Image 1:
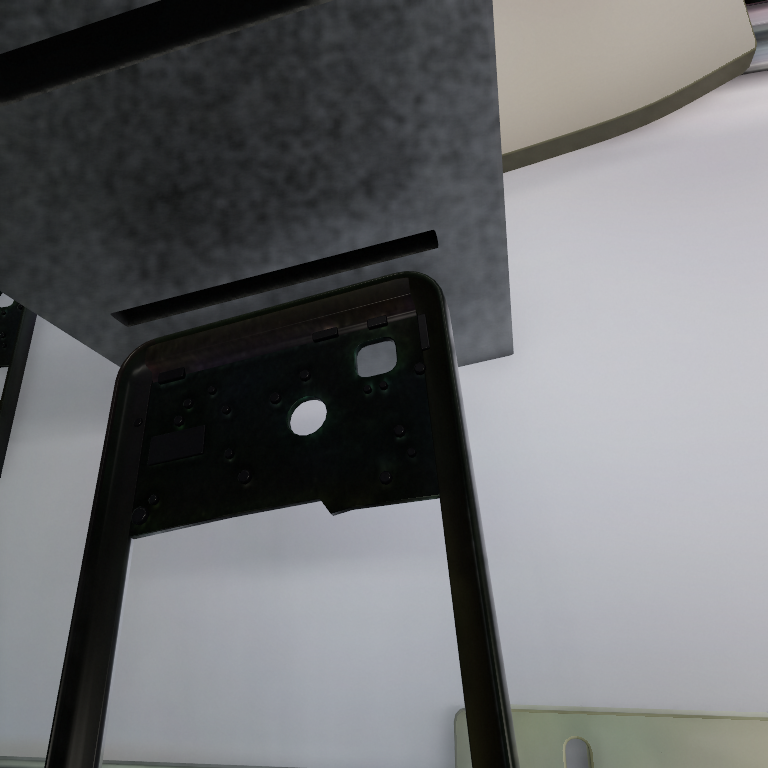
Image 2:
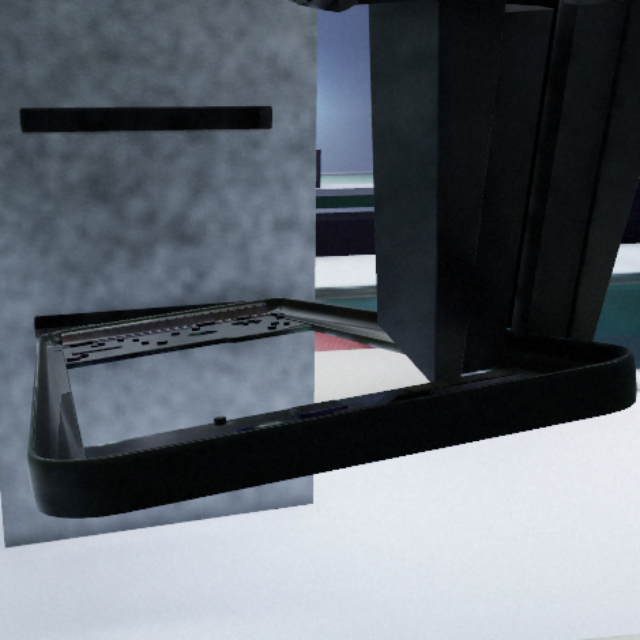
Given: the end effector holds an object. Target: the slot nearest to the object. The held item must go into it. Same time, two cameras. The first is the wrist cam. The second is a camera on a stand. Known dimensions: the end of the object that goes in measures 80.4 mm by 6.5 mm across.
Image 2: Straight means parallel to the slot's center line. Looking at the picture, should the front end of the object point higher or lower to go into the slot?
higher

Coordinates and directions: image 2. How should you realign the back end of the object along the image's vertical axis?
Tilt it down

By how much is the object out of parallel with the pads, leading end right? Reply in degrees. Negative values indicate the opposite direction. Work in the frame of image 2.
0

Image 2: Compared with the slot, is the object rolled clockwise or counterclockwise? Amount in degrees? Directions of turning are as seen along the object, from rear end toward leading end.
Counterclockwise, 5°

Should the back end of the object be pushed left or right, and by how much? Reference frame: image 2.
Right, 3°

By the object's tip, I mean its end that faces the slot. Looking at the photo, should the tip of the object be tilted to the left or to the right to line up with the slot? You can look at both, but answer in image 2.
To the left.
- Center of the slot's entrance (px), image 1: x=271, y=281
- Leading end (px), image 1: x=274, y=313
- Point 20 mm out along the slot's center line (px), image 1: x=278, y=355
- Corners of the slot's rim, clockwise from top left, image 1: x=109, y=313, x=435, y=229, x=439, y=247, x=127, y=327
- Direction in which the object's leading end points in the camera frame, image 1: [-0.07, -0.85, 0.52]
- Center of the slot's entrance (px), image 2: x=158, y=318
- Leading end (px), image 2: x=164, y=324
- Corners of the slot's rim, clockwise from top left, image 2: x=33, y=316, x=273, y=299, x=273, y=319, x=35, y=338
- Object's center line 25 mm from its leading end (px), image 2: x=176, y=330
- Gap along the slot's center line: 9 mm
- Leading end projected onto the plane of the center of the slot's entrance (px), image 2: x=158, y=318
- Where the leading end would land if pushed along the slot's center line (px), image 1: x=271, y=281

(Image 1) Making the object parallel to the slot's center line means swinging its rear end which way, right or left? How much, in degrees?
Right, 5°

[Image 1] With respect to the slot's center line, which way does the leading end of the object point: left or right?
Right

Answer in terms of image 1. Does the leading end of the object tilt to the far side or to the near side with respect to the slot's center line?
Far side
